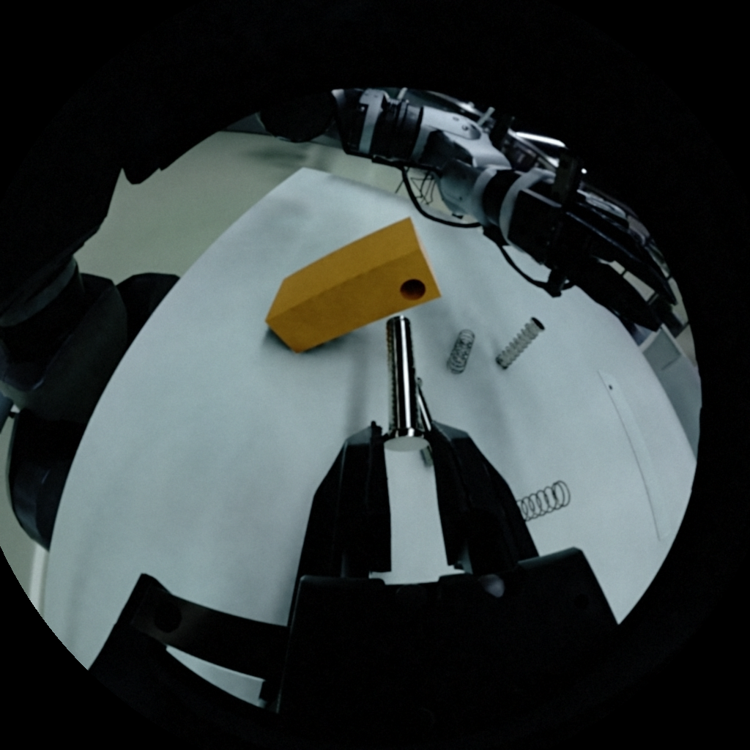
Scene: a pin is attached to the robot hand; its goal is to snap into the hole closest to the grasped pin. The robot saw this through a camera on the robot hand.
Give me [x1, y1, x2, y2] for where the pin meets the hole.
[290, 260, 470, 440]
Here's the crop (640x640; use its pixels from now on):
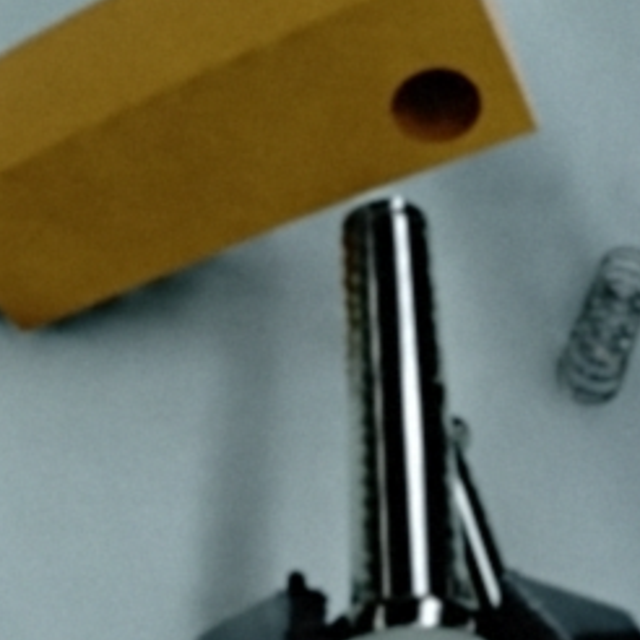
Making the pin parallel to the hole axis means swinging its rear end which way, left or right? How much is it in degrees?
right, 1°
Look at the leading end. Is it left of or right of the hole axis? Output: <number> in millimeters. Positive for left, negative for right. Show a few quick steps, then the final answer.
Leading end at (385, 226), hole at (436, 107)
Gap along the axis ≈ 27.0 mm
Pushed straight in, it lands at (374, 112)
Its miss has a component of 62.2 px left
Scale that way ≈ 6.63 px/mm
Offset = 62.2 / 6.63 = 9.4 mm
Answer: 9.4
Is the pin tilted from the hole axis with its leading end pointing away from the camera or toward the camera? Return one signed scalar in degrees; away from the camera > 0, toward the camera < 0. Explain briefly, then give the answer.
If it were straight, the pin would be seen about 40° from end-on
It's seen about 46° from end-on
Its rear end leans 46 - 40 = 6° away from the camera, so its leading end points toward the camera
Answer: -6
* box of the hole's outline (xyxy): [390, 68, 482, 143]
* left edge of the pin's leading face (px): (339, 232)
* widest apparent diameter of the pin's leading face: 92 px
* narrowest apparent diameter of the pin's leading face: 63 px
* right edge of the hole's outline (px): (481, 101)
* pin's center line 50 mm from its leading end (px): (407, 583)
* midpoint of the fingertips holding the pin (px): (401, 596)
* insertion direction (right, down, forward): [0.00, -0.77, 0.64]
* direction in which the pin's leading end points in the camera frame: [0.00, -0.83, 0.55]
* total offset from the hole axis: 9.4 mm
